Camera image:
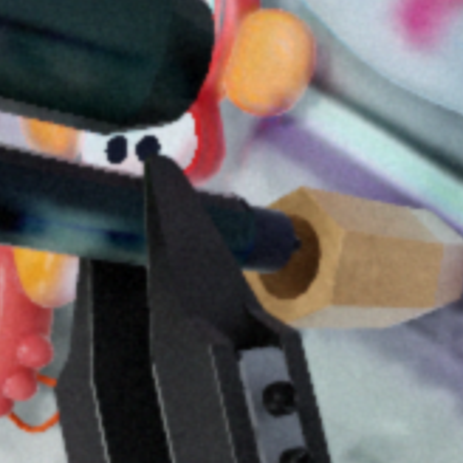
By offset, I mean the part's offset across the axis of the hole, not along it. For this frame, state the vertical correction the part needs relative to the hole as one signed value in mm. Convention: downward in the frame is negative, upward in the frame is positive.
-2.8 mm

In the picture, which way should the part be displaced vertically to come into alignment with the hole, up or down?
Down

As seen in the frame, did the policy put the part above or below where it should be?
Above

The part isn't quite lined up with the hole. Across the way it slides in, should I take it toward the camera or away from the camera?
away

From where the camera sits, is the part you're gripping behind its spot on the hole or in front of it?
In front
